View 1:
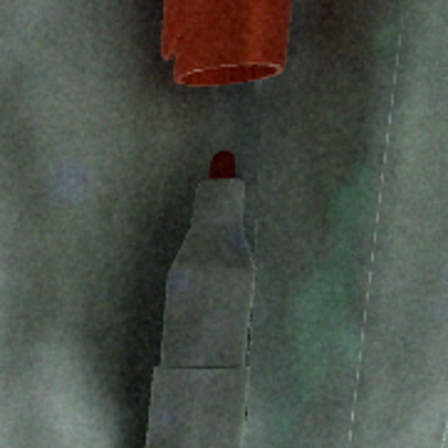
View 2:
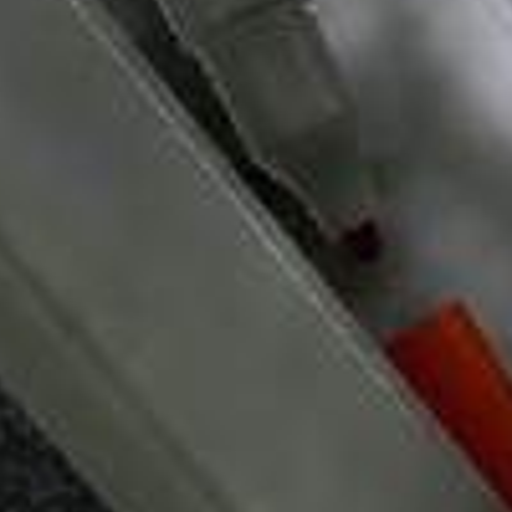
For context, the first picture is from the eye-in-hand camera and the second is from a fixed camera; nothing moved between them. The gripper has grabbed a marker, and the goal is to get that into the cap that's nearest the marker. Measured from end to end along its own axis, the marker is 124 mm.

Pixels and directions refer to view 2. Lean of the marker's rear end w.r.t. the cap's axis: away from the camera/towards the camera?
towards
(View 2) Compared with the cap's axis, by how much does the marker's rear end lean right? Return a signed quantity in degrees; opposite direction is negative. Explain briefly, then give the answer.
Leading end at [372, 259]
30 mm back along its center line: [251, 25]
If it were straight, that would be at [229, 39]
The difference has a component of 26.5 px right
At about 8.71 px/mm, that's 26.5 / 8.71 = 3.0 mm
Its rear end leans asin(3.0 / 30) = 6° that way, so its leading end points left
So: +6
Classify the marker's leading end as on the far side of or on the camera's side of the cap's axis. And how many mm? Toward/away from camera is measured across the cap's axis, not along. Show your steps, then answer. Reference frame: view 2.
View 2: leading end at [372, 259], cap at [404, 333]
View 1: leading end at [224, 150], cap at [228, 75]
Let g be the gap along the axis, d the offset away from view 2's camera, and s the offset to the right in view 2
s ≈ 1.7 mm
In view 2 it looks 9.3 mm out along the axis: 1.0 g - 0.02 d = 9.3
In view 1 it looks 0.4 mm across the axis (right is positive): -0.92 d - 0.39 s = 0.4
Solving: g = 9.3 mm, d = -1.2 mm
So: 1.2 mm to the camera's side
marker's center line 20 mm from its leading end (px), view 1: [208, 299]
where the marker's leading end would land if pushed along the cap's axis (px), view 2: [416, 325]
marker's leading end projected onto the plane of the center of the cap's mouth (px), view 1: [231, 72]
